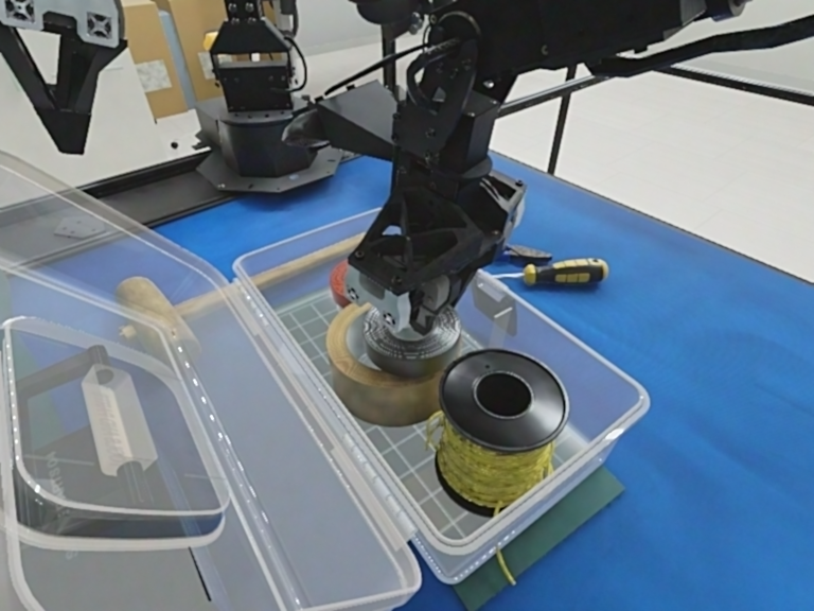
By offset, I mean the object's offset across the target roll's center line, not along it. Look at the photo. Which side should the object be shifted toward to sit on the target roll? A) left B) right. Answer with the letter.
A
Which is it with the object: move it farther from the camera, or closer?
Move it farther from the camera, 9.3 mm.
